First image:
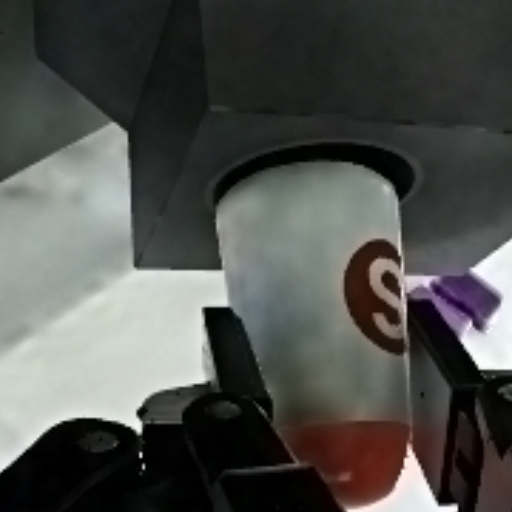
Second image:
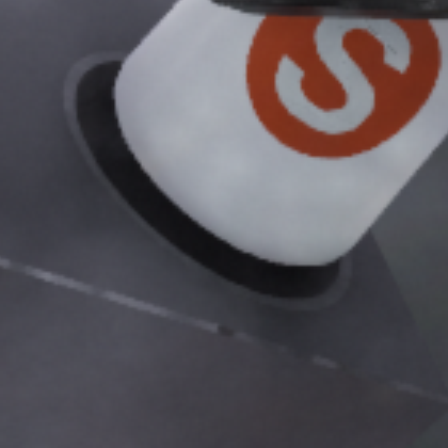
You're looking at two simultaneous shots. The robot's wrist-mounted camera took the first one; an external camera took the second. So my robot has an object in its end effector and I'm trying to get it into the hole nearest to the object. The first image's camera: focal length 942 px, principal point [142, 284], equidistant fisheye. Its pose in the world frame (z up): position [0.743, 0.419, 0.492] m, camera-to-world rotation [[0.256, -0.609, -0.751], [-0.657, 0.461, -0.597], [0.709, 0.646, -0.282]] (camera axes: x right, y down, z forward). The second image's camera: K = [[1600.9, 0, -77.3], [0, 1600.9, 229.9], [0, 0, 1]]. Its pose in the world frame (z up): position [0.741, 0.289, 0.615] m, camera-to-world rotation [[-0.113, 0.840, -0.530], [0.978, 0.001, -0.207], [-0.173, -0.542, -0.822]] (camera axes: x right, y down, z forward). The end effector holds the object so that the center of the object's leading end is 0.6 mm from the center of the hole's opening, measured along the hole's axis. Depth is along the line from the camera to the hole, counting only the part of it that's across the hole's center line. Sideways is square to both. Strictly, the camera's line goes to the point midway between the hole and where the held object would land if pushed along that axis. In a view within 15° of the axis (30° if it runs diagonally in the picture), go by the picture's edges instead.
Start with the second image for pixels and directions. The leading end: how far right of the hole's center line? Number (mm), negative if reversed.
0.8
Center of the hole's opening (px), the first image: [314, 190]
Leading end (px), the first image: [305, 194]
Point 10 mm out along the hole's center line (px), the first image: [319, 239]
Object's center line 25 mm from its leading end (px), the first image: [318, 320]
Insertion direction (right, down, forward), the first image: [-0.04, -0.94, 0.33]
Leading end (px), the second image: [222, 170]
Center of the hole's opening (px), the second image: [210, 174]
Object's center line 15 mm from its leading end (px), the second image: [299, 81]
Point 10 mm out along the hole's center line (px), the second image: [261, 116]
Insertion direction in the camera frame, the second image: [-0.50, 0.66, 0.56]
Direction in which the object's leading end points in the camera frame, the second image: [-0.50, 0.67, 0.55]
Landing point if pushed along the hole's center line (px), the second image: [219, 173]
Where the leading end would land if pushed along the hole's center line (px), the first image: [304, 191]
